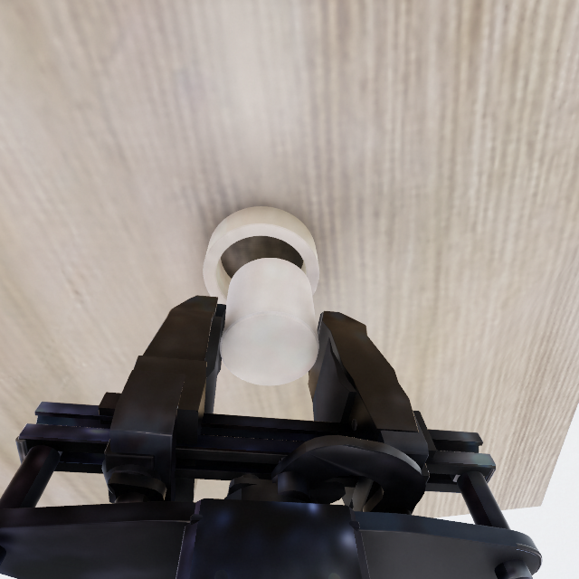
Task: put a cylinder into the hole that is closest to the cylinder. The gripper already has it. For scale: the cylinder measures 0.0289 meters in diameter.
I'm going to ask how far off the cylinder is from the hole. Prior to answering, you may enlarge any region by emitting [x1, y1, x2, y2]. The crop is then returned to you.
[140, 180, 360, 400]
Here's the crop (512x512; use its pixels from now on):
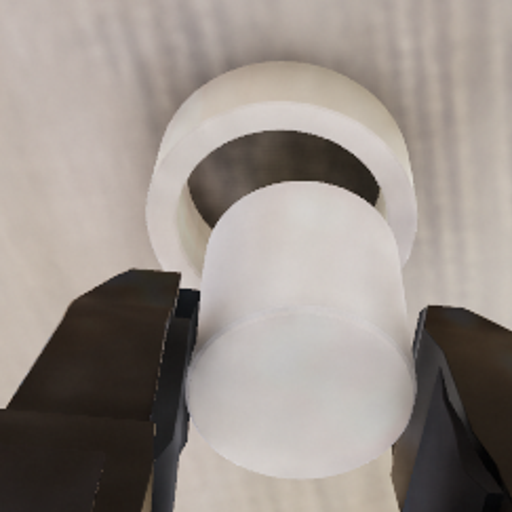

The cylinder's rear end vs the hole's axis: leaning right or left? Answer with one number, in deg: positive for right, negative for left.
0

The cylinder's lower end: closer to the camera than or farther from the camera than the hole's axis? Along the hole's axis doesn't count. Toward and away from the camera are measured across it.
farther

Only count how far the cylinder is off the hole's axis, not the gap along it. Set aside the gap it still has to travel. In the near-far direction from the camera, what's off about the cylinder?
It's too far from the camera.
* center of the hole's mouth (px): (282, 226)
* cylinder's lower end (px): (302, 264)
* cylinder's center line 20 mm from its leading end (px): (301, 348)
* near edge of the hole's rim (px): (284, 130)
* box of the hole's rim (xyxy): [175, 131, 387, 309]
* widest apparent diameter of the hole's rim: 212 px
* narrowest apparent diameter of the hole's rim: 178 px
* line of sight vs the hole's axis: 33 deg
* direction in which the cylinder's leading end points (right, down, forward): [-0.03, -0.55, 0.83]
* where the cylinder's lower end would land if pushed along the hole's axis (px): (302, 248)
